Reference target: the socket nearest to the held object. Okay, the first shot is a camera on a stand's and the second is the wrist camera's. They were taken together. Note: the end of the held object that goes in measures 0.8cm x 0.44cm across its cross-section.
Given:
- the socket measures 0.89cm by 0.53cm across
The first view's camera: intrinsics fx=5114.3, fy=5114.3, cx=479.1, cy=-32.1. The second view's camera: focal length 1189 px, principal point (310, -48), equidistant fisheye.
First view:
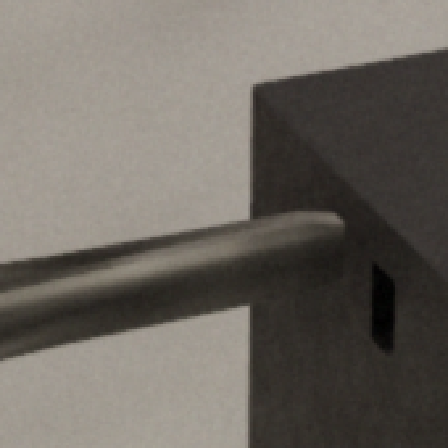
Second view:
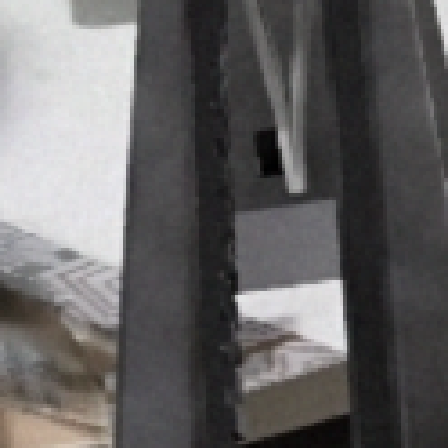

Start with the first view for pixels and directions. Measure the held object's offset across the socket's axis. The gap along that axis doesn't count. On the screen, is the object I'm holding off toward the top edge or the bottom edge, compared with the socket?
top

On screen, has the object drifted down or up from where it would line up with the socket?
Up

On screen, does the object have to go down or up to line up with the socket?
Down
